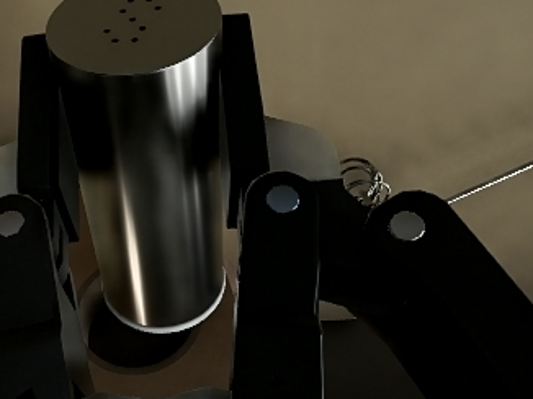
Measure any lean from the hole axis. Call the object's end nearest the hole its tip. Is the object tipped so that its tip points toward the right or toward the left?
Its tip points toward the left.
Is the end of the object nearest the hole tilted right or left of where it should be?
left
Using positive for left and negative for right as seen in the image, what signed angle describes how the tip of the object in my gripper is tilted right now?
2°
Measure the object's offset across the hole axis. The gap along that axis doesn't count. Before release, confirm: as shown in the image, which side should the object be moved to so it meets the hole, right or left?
Left
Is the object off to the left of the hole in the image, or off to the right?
It's off to the right.
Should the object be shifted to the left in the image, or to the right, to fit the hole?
It should be shifted to the left.
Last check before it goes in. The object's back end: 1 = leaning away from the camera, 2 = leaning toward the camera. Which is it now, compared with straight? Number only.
1
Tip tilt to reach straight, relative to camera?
6° away from the camera.
